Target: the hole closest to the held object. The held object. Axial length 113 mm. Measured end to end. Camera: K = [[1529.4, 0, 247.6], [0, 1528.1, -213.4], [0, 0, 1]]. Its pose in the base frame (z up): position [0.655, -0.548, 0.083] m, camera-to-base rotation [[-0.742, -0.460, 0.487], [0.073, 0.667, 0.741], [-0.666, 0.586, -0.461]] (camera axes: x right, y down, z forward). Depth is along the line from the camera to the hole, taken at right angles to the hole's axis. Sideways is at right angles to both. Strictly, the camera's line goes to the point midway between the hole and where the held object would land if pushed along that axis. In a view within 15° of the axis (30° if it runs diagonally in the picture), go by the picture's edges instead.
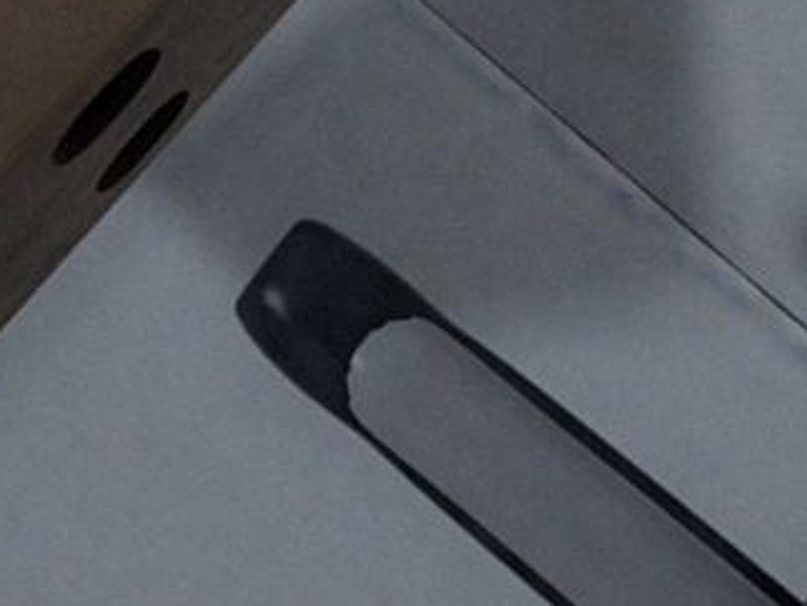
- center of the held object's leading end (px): [267, 261]
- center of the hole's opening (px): [106, 106]
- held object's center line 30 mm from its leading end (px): [613, 551]
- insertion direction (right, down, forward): [-0.74, -0.61, 0.30]
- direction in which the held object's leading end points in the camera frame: [-0.78, -0.58, 0.25]
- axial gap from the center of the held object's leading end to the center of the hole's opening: 16.4 mm
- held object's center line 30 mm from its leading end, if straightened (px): [601, 575]
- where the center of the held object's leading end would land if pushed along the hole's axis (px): [106, 109]
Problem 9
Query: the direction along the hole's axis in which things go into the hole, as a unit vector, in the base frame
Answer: [0.97, -0.24, 0.00]
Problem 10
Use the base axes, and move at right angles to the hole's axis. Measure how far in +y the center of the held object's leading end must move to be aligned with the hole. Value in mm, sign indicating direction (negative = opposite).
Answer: -0.4
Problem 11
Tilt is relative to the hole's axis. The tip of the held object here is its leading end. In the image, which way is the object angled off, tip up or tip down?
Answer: Tip down
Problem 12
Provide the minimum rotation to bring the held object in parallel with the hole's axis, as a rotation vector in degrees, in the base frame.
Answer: [1, 4, 1]
